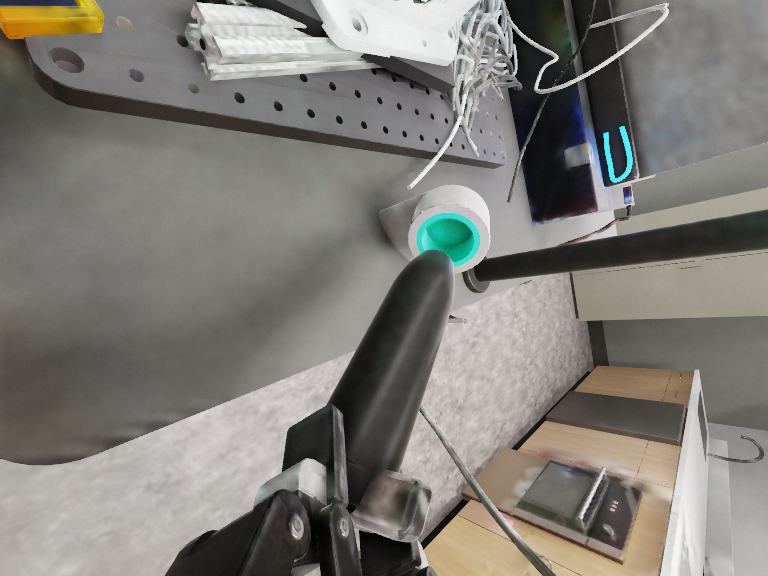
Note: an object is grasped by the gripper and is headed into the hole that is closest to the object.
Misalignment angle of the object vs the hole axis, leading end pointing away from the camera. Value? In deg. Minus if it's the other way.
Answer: -4.8

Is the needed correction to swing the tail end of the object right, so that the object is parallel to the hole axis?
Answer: Yes

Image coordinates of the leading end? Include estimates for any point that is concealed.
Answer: [435, 263]

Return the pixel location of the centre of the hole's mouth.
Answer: [447, 241]

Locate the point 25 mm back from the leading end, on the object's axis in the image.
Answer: [425, 287]

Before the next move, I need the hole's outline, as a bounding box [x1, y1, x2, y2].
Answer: [421, 218, 474, 262]

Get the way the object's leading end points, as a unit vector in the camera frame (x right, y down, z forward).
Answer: [0.37, -0.66, 0.65]

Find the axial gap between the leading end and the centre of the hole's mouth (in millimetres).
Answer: 26.9

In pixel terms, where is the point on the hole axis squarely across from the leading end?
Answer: [444, 262]

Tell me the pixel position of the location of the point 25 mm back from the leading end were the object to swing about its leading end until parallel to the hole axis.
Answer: [431, 286]

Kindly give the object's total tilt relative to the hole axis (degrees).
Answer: 9.8
